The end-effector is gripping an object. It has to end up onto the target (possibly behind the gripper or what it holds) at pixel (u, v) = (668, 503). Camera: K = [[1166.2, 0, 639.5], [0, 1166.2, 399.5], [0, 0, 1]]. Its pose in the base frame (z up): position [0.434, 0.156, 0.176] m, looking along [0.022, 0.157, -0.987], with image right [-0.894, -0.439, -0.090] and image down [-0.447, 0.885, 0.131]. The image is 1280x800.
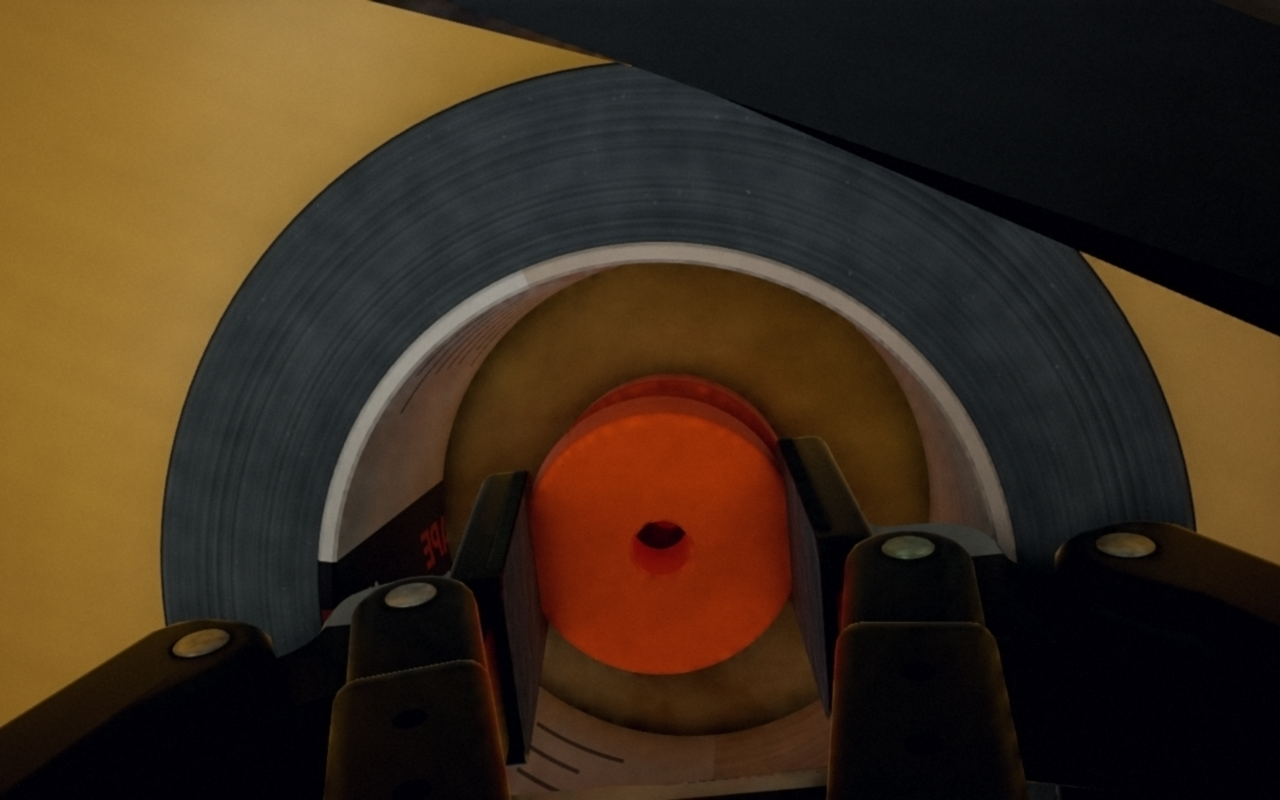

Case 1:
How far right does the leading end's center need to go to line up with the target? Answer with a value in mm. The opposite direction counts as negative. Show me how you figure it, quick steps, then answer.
Leading end at (660, 522), target at (668, 503)
Gap along the axis ≈ 10.5 mm
Pushed straight on, it lands at (665, 505)
Its miss has a component of 2.8 px left
Scale that way ≈ 6.87 px/mm
Offset = 2.8 / 6.87 = 0.4 mm
Answer: 0.4
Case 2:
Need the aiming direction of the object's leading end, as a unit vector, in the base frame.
[0.14, -0.07, -0.99]
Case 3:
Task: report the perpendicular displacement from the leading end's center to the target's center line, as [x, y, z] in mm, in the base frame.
[-0.2, -0.4, 0.0]
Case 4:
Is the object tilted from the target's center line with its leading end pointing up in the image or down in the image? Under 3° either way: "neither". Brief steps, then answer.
Leading end at (660, 522)
10 mm back along its center line: (661, 549)
If it were straight, that would be at (654, 540)
The difference has a component of 9.1 px down in the image
At about 7.61 px/mm, that's 9.1 / 7.61 = 1.2 mm
Its back end leans asin(1.2 / 10) = 7° that way, so its leading end points up in the image
Answer: Up
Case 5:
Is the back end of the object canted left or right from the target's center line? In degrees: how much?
Right, 5°
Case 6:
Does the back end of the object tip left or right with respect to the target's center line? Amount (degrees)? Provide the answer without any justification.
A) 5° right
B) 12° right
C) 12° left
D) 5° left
A
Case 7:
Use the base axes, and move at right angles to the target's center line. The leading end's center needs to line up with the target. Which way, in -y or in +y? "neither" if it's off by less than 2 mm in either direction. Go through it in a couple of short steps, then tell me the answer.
Move right ≈ 0.4 mm, along [-0.90, -0.44, 0.00]
Move down in the image ≈ -0.3 mm, along [-0.44, 0.90, 0.00]
y: 0.4 × -0.44 + -0.3 × 0.9 = -0.4 mm
Answer: neither
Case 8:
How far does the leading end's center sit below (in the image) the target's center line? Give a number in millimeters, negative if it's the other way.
0.3
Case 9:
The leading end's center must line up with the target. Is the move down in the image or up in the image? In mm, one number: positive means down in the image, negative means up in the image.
-0.3
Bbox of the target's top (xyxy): [546, 379, 793, 622]
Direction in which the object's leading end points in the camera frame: [-0.01, -0.25, 0.97]
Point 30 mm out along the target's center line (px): (651, 558)
